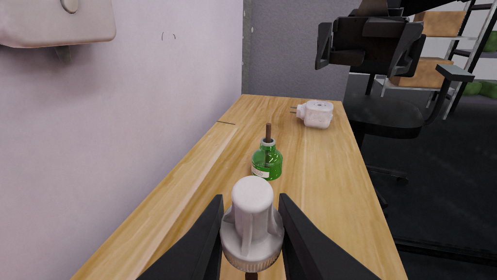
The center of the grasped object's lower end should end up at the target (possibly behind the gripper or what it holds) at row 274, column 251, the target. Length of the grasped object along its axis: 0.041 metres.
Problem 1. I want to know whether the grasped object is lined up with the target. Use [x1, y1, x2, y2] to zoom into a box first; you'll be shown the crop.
[210, 140, 350, 280]
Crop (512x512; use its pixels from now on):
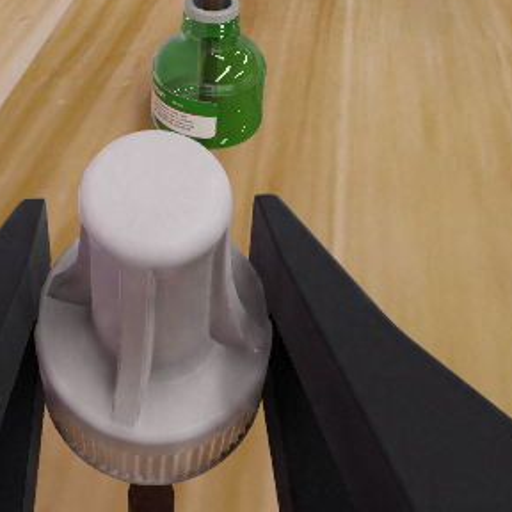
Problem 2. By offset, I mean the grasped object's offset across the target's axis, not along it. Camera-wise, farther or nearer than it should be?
Nearer
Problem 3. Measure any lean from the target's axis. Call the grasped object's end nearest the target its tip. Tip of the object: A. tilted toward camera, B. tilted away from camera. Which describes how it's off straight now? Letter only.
B
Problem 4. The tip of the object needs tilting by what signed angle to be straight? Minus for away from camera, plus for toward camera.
+15.7°
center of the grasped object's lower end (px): (152, 360)
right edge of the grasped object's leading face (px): (264, 363)
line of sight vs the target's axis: 30.5°
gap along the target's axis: 32 mm
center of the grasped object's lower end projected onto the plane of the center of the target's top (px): (150, 504)
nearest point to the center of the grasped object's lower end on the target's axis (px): (153, 349)
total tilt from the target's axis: 15.7°
